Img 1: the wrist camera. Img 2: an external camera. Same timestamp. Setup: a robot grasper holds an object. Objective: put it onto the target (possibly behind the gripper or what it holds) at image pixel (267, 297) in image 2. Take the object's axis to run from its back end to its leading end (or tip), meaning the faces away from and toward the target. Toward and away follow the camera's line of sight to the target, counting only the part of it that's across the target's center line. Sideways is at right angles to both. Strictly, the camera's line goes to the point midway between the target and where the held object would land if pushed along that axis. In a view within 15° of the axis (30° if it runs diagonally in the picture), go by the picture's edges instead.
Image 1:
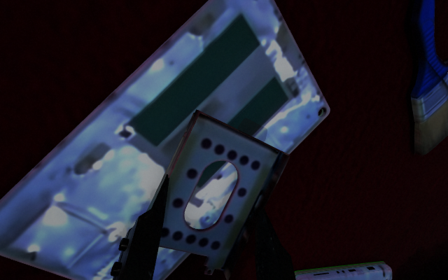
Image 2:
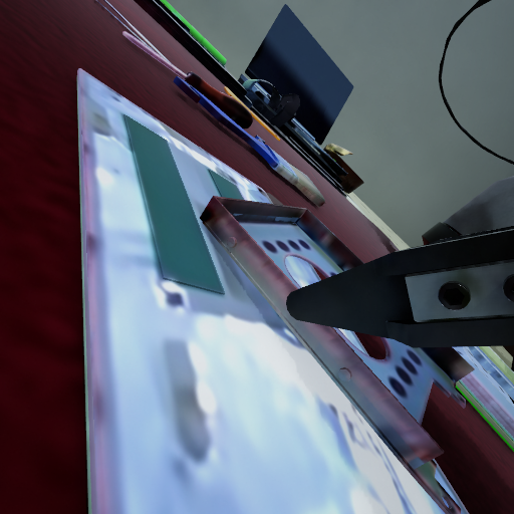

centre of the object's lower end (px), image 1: (208, 202)
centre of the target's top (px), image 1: (186, 162)
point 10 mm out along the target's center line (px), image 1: (190, 169)
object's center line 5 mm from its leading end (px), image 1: (210, 205)
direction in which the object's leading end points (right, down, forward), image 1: [-0.31, -0.21, 0.93]
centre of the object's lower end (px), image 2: (343, 313)
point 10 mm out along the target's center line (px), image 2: (287, 279)
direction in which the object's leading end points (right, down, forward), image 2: [-0.55, 0.71, 0.44]
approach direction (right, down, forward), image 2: [-0.67, 0.65, 0.37]
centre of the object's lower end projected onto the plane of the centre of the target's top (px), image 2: (322, 329)
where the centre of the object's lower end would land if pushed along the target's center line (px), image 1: (204, 193)
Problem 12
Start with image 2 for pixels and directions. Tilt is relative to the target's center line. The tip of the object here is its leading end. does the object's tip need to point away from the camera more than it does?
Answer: no
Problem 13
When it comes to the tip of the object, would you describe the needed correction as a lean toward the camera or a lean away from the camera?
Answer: Toward
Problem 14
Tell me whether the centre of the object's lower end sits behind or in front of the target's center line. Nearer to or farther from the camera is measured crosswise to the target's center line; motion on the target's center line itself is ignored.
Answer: behind
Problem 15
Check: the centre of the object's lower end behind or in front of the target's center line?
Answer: behind
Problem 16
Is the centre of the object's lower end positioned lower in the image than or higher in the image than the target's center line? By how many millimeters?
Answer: lower, 21.4 mm
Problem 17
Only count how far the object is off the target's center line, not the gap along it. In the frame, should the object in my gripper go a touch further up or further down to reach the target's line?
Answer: up
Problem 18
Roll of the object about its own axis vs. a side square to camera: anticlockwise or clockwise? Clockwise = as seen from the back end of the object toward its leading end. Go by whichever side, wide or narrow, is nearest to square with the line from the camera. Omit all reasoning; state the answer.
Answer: clockwise
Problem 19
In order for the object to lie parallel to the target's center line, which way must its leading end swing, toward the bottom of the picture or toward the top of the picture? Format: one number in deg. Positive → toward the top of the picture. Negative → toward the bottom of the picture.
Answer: 6
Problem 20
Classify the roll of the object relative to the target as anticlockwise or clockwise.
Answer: anticlockwise
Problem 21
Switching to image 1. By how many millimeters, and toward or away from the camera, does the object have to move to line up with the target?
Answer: 29.8 mm toward the camera.
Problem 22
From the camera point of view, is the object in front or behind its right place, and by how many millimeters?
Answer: Behind, 29.8 mm
